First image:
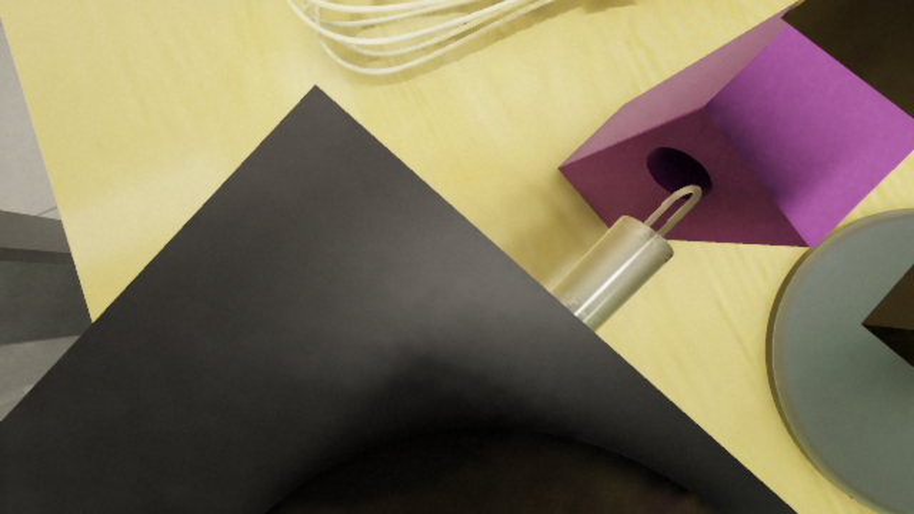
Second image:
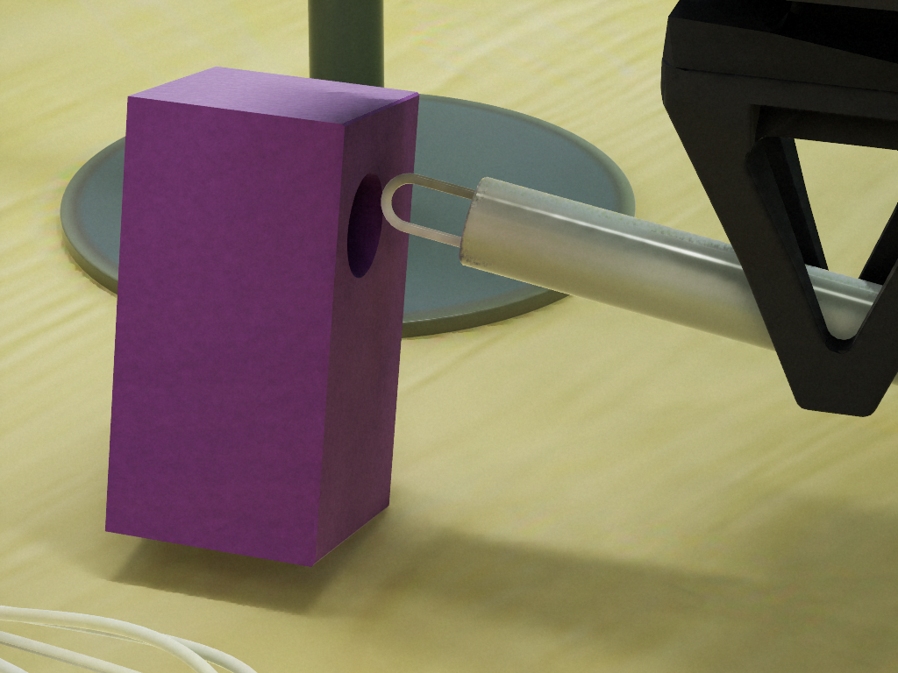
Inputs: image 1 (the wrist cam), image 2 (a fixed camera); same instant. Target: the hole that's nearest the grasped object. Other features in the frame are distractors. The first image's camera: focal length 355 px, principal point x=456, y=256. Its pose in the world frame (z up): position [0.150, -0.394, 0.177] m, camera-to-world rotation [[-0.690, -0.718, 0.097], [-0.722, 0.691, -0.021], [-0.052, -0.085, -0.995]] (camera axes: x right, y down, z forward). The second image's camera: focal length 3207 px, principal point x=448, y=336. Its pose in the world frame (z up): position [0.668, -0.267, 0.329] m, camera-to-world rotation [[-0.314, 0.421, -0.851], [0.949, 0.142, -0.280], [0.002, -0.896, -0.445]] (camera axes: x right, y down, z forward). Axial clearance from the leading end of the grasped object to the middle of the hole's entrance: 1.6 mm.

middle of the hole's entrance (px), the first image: x=677, y=174
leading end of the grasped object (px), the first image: x=695, y=186
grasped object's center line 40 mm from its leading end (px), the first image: x=595, y=288
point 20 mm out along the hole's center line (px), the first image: x=629, y=220
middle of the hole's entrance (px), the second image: x=365, y=225
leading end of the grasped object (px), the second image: x=381, y=195
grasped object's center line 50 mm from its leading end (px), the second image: x=627, y=262
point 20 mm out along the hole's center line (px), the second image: x=463, y=238
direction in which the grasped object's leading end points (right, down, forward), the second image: [-0.95, -0.27, 0.14]
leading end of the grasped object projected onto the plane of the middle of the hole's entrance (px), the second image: x=374, y=194
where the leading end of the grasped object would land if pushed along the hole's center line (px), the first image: x=699, y=182
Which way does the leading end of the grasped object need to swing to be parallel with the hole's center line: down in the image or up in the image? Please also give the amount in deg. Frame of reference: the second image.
down, 7.3°
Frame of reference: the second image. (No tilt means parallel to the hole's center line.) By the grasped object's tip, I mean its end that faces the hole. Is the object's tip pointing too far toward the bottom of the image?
No
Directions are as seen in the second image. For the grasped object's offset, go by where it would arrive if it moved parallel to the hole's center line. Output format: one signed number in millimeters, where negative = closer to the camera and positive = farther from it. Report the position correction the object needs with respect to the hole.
-3
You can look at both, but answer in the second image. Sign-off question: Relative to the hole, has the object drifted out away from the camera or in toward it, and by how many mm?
Out away from the camera, 3 mm
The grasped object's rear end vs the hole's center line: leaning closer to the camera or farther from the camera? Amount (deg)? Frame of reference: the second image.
farther, 7.8°
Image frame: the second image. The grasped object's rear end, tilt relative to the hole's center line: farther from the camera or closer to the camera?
farther
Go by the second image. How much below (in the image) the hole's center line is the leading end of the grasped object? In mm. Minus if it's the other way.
-6
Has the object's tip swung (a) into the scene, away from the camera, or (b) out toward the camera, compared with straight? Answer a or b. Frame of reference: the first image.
b
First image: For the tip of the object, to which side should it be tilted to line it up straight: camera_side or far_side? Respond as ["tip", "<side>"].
["tip", "far_side"]
